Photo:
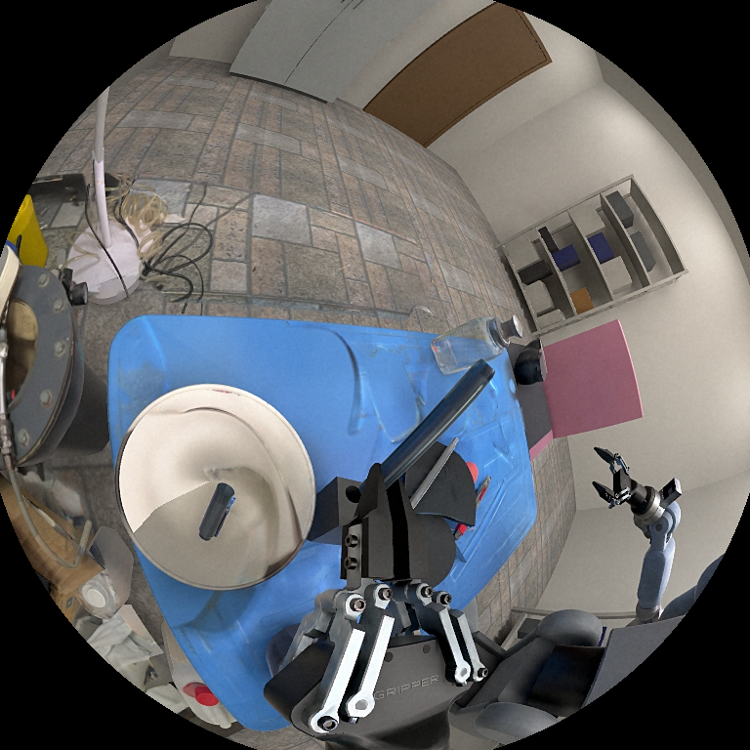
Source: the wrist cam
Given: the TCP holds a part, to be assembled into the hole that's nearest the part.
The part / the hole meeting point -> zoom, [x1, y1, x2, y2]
[280, 440, 440, 600]
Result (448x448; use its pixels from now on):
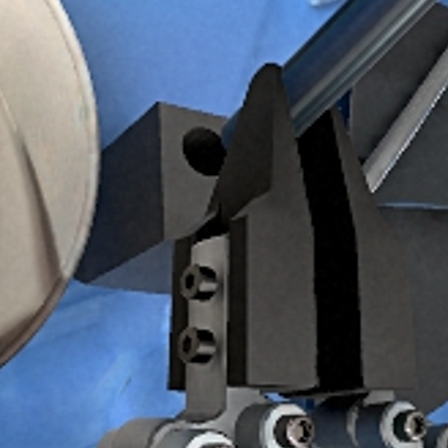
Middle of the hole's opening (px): (206, 151)
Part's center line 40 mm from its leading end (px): (380, 11)
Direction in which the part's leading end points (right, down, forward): [-0.60, 0.75, 0.28]
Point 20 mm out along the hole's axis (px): (253, 116)
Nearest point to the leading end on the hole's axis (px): (273, 100)
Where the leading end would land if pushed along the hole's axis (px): (176, 192)

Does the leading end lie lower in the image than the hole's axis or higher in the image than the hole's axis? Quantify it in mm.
Lower, 4 mm

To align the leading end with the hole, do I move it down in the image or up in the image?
Up

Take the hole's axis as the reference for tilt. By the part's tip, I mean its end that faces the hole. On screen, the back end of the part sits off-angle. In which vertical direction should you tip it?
Down

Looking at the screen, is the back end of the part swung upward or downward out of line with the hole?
upward

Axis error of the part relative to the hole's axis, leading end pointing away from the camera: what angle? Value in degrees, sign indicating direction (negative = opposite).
-12

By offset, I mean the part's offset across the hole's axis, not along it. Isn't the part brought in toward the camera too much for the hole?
Yes

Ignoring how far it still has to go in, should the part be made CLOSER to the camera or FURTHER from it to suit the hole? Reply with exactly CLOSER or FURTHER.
FURTHER
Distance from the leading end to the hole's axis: 15 mm
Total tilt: 13 degrees
